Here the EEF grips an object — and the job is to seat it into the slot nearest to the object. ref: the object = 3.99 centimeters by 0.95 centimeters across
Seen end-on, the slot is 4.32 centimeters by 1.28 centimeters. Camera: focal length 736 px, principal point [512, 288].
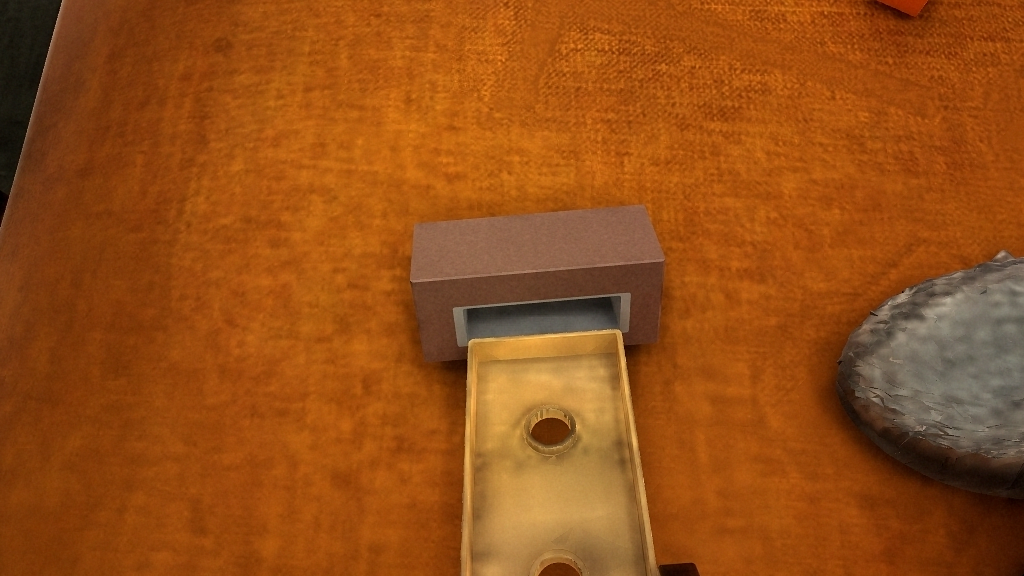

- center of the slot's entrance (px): [542, 320]
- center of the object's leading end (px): [545, 345]
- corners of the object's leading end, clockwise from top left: [468, 338], [621, 327], [620, 351], [472, 361]
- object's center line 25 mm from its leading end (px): [549, 424]
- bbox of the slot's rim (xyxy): [462, 295, 621, 344]
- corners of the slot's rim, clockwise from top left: [462, 309], [621, 295], [619, 330], [466, 344]
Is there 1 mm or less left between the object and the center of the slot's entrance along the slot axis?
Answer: no
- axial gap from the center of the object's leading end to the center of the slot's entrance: 1.1 cm
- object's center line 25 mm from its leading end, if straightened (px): [555, 416]
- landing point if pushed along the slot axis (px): [541, 319]
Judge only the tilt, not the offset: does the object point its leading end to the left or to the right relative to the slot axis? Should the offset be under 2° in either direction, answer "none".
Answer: right
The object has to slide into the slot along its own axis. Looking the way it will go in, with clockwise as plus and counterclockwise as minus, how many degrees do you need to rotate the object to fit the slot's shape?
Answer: +2°
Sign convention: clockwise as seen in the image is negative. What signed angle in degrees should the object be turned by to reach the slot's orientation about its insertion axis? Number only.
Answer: -2
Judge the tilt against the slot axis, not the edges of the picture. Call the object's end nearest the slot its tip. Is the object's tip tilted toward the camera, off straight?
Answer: Yes.
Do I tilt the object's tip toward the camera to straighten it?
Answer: No.
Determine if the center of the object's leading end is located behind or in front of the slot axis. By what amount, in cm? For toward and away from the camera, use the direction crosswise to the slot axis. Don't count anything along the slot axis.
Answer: 0.0 cm
